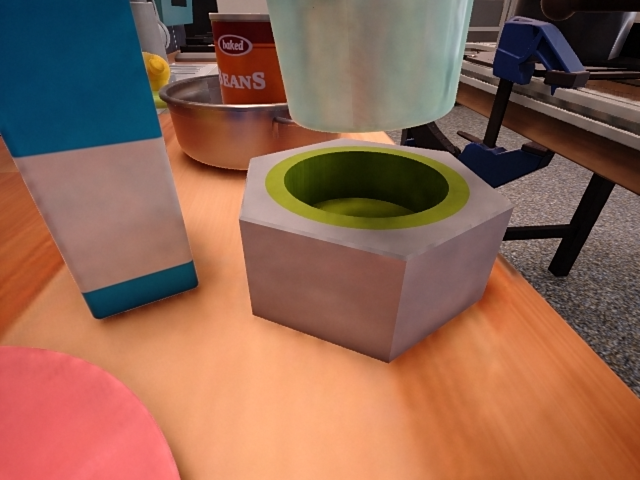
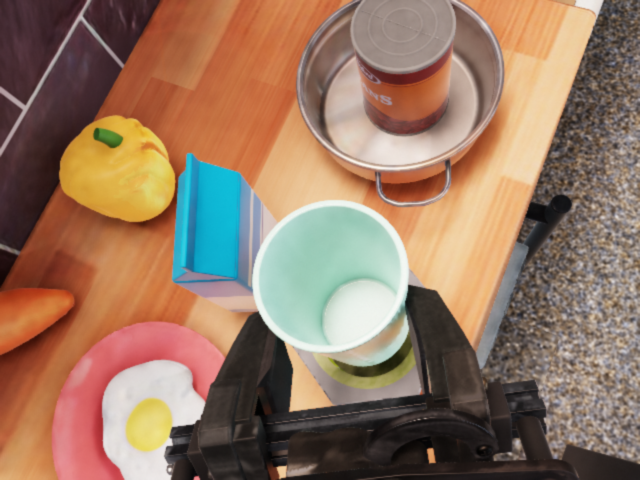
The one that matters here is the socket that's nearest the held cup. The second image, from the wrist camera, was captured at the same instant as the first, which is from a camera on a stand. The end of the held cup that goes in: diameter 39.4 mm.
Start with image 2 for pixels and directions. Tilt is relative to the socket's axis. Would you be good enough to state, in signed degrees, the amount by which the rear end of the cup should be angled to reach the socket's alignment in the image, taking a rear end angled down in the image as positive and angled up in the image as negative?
+4°

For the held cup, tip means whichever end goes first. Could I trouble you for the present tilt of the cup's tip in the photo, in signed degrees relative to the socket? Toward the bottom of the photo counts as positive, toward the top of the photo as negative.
+4°

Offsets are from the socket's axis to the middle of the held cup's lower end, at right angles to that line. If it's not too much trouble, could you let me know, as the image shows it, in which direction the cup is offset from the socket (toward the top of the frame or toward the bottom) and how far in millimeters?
Toward the top of the frame, 1 mm

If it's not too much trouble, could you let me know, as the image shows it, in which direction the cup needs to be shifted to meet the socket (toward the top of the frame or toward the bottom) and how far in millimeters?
Toward the bottom of the frame, 1 mm
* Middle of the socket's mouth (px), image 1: (364, 177)
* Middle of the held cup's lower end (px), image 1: (369, 113)
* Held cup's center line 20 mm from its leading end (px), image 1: (367, 12)
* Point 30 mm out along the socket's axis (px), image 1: (375, 45)
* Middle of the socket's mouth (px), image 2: (366, 327)
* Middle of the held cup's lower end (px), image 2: (363, 320)
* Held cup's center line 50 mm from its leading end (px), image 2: (338, 287)
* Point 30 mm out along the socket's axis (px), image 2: (359, 316)
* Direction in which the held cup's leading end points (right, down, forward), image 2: [0.23, 0.34, 0.91]
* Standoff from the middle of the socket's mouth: 16 mm
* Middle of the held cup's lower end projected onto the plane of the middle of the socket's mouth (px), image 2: (367, 325)
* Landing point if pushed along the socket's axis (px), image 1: (364, 176)
